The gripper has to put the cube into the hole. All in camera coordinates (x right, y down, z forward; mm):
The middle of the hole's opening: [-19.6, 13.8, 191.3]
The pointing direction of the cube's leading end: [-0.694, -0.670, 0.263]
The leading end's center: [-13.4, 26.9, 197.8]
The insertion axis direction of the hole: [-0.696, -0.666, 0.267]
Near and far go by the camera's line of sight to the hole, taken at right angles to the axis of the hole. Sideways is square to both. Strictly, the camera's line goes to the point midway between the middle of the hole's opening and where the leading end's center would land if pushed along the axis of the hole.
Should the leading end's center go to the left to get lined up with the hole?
No
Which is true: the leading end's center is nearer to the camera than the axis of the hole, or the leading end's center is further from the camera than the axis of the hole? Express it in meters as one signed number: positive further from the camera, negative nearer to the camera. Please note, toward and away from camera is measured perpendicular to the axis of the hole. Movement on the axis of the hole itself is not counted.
0.011
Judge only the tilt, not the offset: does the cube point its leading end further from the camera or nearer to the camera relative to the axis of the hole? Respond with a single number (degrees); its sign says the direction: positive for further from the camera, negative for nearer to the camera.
0
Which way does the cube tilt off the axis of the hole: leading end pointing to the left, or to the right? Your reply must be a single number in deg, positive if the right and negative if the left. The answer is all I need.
0
